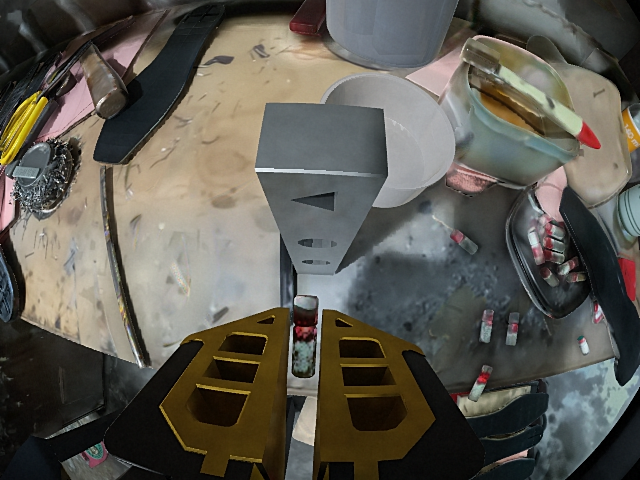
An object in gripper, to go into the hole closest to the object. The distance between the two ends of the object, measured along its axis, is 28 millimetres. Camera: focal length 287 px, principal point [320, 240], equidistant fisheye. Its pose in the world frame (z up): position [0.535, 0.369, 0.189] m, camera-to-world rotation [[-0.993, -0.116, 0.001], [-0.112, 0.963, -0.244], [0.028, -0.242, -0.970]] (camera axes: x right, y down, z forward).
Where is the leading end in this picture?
[306, 295]

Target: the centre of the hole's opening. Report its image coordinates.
[317, 243]

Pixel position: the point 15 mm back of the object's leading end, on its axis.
[304, 339]

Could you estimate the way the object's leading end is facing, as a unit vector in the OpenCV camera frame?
[0.05, -0.99, 0.12]

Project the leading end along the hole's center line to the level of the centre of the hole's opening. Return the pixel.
[309, 241]

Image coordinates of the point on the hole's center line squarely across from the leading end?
[314, 296]

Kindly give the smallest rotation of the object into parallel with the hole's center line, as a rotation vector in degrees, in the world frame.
[7, 1, 0]

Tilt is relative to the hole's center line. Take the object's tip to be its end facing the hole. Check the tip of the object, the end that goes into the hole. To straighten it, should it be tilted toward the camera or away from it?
Away from it

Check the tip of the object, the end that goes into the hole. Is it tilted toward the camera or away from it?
Toward the camera

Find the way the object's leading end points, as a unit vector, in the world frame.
[0.06, -0.99, 0.13]

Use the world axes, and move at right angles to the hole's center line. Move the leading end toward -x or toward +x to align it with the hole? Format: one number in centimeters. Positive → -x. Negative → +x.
+0.27

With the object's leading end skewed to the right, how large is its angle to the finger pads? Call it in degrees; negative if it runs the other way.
0
